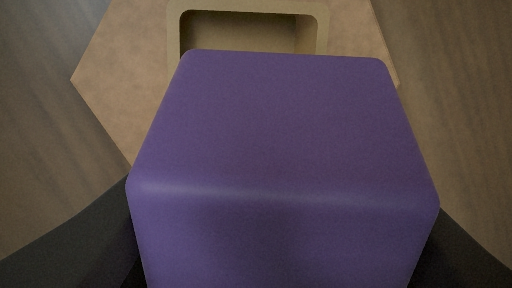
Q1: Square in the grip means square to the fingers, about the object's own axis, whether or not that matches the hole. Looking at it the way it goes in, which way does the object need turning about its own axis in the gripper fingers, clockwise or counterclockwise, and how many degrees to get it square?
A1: 2° clockwise
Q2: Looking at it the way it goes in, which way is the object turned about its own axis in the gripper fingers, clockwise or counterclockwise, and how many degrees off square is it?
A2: 2° counterclockwise
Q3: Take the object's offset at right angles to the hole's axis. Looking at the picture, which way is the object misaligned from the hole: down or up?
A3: Down
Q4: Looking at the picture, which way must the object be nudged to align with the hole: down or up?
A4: Up
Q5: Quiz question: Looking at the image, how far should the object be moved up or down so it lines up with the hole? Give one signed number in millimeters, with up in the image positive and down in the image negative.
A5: +3.0 mm
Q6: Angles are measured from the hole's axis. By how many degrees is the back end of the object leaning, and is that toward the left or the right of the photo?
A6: 14°, toward the left.
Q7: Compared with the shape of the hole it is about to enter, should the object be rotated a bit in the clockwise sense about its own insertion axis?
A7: Yes
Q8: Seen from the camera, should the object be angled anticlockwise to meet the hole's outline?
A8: No
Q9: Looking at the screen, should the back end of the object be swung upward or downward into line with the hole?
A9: upward
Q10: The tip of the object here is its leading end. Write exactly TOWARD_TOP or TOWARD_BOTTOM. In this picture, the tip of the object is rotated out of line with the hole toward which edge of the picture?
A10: TOWARD_TOP
